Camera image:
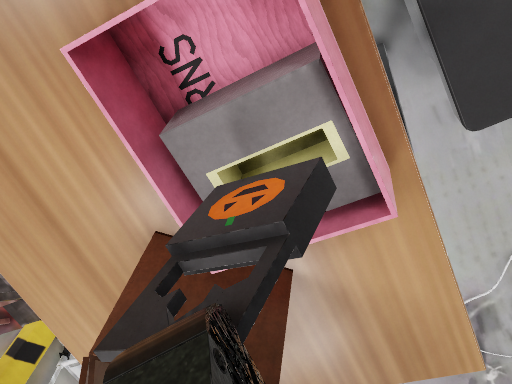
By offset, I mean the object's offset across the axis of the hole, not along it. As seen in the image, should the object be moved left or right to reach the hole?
Left
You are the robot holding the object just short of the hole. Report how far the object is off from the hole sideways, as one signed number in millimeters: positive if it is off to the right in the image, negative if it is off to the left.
+1.3 mm
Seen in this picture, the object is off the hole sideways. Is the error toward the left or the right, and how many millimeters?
Toward the right, 1.3 mm
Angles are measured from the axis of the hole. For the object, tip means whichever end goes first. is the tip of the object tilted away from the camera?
no
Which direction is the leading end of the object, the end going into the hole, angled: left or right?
right
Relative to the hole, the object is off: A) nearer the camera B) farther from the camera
A
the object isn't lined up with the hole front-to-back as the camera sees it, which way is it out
forward, toward the camera
